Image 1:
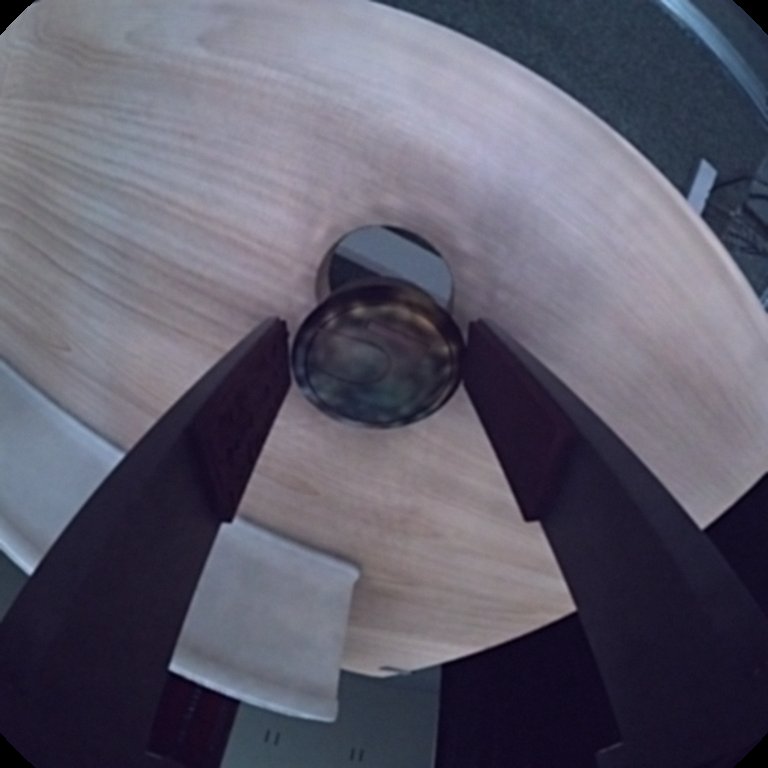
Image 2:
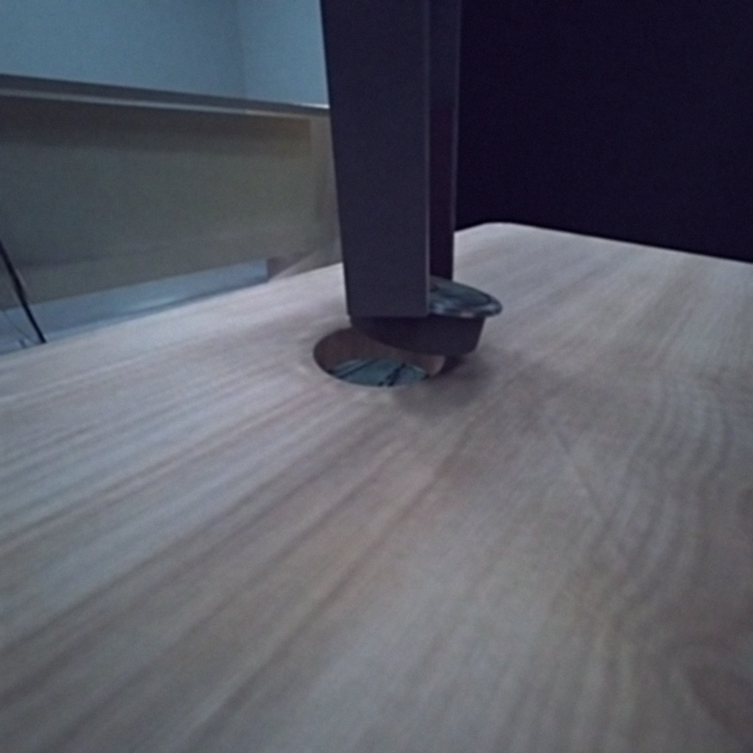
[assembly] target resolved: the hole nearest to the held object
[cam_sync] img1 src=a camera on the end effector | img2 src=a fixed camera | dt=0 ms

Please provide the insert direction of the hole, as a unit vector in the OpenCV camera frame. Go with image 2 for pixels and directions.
[-0.03, 0.85, 0.53]
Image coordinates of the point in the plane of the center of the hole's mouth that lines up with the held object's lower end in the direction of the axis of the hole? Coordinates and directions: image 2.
[410, 355]
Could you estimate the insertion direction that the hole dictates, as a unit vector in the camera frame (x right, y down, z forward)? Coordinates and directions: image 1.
[0.14, -0.54, 0.83]
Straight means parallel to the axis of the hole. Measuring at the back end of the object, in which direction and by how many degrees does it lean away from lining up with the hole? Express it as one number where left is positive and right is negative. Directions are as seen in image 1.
-11°
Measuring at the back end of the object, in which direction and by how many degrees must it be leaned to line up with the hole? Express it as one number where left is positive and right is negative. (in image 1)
+11°
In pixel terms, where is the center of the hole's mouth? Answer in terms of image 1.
[382, 295]
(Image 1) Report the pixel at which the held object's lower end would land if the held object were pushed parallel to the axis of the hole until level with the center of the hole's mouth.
[383, 327]
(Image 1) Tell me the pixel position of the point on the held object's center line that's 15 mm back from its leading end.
[380, 369]
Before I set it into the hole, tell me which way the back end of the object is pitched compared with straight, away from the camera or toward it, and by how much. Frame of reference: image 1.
Away from the camera by 3°
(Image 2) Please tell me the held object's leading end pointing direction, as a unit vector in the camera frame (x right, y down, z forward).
[-0.18, 0.89, 0.41]
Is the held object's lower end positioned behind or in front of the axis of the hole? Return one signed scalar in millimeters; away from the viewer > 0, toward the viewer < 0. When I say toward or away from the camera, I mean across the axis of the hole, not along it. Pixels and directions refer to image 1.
+10.4
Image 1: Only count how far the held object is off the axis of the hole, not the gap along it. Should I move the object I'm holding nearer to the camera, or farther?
I should move it nearer.
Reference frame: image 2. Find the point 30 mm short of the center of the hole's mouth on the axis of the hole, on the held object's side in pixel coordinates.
[382, 263]
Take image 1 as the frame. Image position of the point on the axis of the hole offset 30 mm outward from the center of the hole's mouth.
[365, 334]
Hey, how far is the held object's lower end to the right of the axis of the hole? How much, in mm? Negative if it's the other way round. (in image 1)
+4.0
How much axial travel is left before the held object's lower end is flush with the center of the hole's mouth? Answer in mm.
9.3 mm
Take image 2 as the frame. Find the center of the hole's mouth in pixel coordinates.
[379, 350]
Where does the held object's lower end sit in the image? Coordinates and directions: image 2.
[413, 330]
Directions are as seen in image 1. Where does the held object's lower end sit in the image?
[379, 339]
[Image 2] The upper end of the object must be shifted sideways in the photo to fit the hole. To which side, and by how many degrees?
Left, 8°
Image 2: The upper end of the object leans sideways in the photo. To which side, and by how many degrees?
Right, 8°
